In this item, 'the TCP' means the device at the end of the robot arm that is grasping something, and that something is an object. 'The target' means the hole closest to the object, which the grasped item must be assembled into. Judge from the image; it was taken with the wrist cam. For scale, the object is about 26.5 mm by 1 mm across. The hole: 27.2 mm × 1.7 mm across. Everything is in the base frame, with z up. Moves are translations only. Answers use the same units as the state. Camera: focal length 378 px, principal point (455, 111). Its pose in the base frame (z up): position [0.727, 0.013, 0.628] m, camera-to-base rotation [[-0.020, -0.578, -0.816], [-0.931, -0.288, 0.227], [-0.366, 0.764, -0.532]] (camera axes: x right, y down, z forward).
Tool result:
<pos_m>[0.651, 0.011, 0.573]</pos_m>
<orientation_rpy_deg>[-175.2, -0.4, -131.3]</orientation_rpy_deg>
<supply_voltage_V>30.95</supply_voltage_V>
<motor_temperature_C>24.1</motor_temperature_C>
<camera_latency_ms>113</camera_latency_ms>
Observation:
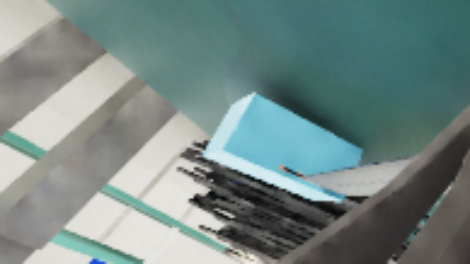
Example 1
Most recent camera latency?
113 ms
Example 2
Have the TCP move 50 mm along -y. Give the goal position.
[0.651, -0.039, 0.573]
